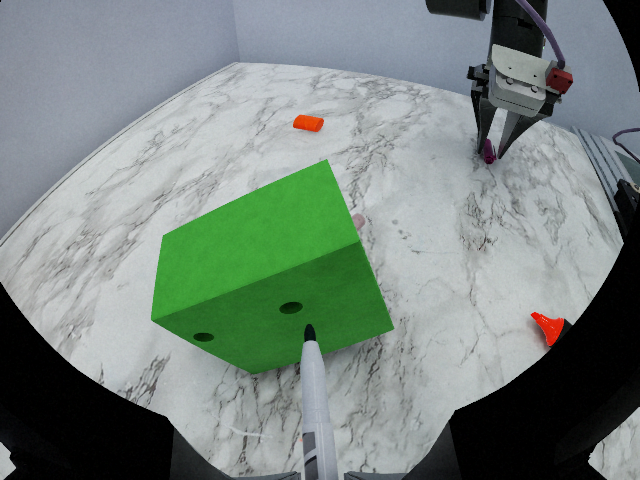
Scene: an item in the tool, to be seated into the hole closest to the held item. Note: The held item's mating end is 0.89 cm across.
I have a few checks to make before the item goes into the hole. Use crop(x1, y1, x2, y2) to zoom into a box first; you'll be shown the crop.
crop(240, 260, 390, 410)
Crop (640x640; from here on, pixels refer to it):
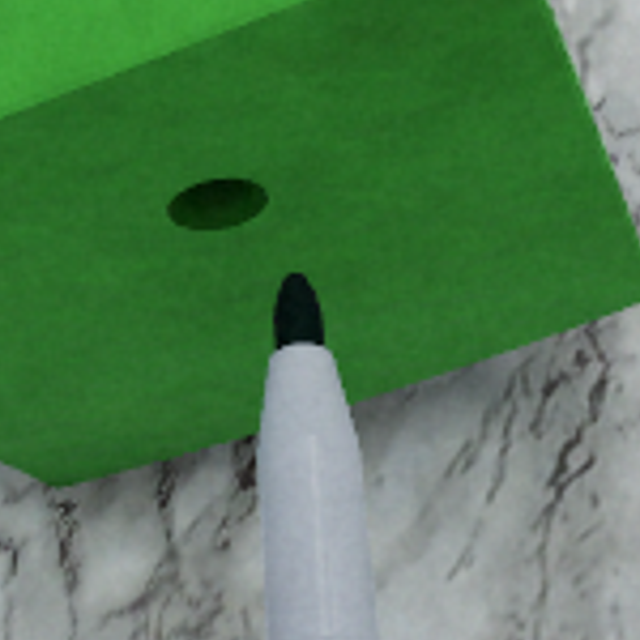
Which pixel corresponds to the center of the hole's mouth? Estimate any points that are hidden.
(217, 205)
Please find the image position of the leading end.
(294, 272)
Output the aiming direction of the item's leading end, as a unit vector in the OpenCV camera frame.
[-0.08, -0.69, 0.71]
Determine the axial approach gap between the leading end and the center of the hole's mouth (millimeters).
9
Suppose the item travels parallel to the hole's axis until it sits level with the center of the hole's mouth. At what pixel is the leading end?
(276, 187)
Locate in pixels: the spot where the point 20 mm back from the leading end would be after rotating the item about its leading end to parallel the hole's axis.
(339, 475)
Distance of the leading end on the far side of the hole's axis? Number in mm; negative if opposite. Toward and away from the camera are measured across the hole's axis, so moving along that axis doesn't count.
-1
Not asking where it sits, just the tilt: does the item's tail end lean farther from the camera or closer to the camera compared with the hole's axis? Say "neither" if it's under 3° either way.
Closer
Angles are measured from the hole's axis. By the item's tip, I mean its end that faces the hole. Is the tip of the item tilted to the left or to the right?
The tip is tilted to the right.
